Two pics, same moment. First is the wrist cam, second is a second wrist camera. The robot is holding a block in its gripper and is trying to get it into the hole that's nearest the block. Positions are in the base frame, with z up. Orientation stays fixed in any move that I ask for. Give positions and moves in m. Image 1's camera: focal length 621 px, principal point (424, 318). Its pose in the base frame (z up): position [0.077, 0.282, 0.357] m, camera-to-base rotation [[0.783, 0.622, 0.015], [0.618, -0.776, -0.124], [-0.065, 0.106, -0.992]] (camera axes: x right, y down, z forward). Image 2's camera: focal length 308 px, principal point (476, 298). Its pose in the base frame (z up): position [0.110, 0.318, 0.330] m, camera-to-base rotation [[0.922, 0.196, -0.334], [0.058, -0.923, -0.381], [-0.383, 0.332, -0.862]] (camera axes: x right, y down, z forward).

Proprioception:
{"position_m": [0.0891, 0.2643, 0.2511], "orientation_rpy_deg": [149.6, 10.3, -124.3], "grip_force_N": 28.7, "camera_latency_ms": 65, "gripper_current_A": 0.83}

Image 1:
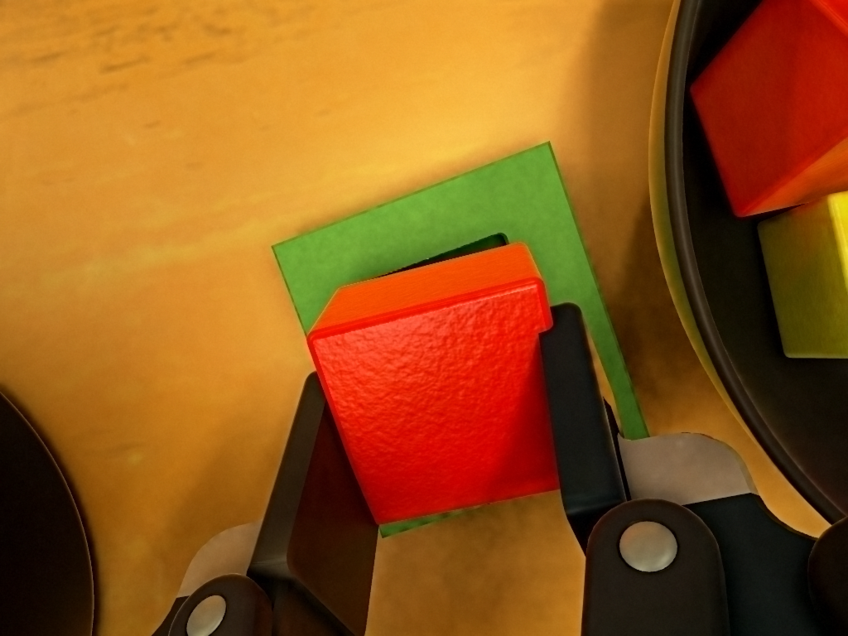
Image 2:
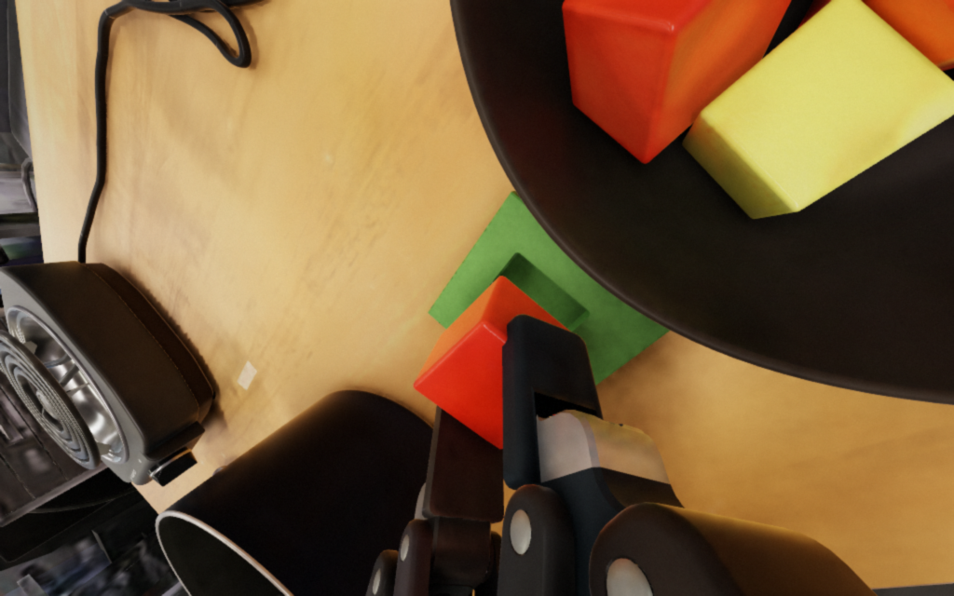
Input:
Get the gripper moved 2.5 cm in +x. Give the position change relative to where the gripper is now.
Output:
[0.0250, 0.0000, 0.0000]
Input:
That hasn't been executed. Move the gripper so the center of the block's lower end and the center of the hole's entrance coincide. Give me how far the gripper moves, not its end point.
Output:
[-0.0002, 0.0000, -0.0223]
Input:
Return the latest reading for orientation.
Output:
[149.6, 10.3, -124.3]
